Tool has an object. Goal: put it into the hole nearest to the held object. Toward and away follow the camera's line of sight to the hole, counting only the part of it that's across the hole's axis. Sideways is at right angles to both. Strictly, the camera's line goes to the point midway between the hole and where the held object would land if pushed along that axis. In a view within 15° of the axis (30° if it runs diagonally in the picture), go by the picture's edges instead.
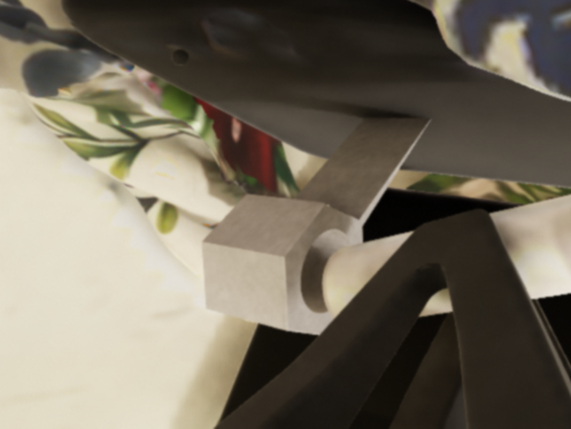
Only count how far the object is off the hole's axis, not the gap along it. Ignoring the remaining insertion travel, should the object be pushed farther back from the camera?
Yes.
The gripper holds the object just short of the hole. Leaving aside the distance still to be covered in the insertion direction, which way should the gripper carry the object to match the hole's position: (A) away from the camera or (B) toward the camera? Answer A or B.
A
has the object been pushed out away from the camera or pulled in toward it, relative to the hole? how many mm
pulled in toward the camera, 4 mm
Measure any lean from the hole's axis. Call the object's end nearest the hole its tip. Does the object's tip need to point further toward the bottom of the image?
No
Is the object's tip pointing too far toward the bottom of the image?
Yes
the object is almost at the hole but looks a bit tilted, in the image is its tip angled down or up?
its tip is angled down.
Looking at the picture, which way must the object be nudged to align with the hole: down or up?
Up
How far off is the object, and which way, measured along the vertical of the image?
3 mm toward the bottom
